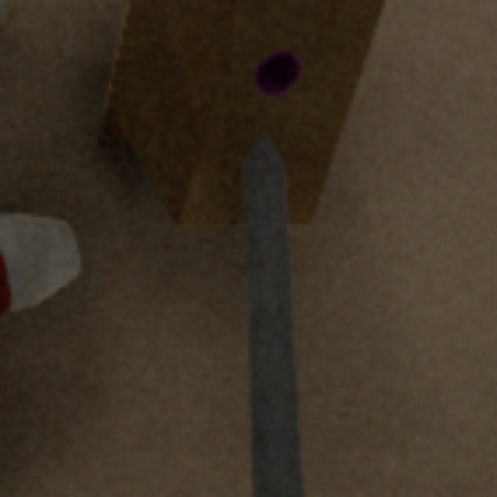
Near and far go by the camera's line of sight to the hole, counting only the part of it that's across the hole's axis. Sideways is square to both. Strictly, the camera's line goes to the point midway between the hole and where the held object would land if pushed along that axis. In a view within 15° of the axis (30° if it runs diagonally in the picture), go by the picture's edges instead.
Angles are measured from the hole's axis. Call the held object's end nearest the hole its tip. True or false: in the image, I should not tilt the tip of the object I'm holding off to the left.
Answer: False
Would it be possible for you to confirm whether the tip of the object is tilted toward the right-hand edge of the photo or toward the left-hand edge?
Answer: It is tilted toward the right-hand edge.
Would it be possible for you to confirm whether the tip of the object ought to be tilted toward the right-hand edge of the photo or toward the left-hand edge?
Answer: It ought to be tilted toward the left-hand edge.
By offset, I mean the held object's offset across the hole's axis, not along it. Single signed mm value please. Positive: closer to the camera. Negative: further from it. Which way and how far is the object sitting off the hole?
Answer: -1.3
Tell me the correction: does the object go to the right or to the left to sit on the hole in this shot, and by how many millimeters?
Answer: To the right, 7.2 millimeters
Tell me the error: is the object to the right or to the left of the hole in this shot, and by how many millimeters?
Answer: To the left, 7.2 millimeters
